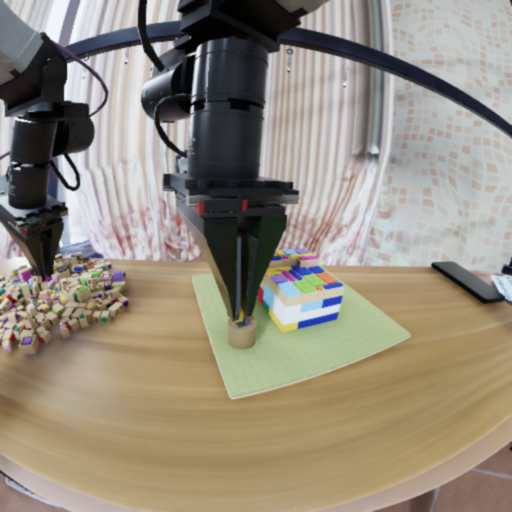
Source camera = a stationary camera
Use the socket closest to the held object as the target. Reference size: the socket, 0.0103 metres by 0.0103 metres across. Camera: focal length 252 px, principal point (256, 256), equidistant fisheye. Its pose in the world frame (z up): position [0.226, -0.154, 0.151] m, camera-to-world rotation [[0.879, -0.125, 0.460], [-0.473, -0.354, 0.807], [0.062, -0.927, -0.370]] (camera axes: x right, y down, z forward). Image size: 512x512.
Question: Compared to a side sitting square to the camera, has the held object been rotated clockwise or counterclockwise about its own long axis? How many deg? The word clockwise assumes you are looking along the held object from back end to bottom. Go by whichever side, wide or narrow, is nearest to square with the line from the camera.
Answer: Unclear from this view: probably between 11 deg counterclockwise and 53 deg counterclockwise. I'd look again from closer, or from another side.
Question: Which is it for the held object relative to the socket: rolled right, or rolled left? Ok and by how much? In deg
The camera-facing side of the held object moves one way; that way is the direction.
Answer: Can't tell exactly from this view: somewhere between 21 deg left and 21 deg right. I'd look again from closer, or from another side.
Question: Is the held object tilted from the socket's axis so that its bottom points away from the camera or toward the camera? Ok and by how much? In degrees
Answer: Can't tell exactly from this view: somewhere between 19 deg toward and 13 deg away. A closer look or another angle would help.
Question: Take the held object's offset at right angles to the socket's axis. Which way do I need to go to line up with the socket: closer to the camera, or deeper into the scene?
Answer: Deeper into the scene.
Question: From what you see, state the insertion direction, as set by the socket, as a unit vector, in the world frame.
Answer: [0.00, 0.00, -1.00]
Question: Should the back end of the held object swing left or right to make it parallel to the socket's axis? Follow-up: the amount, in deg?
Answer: Unclear from this view: somewhere between 15 deg left and 17 deg right. I'd look again from closer, or from another side.
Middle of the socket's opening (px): (242, 322)
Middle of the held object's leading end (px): (237, 319)
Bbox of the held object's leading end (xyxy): [231, 315, 243, 322]
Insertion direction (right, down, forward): [-0.06, 0.93, 0.37]
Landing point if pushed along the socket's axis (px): (236, 325)
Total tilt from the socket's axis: 1 deg
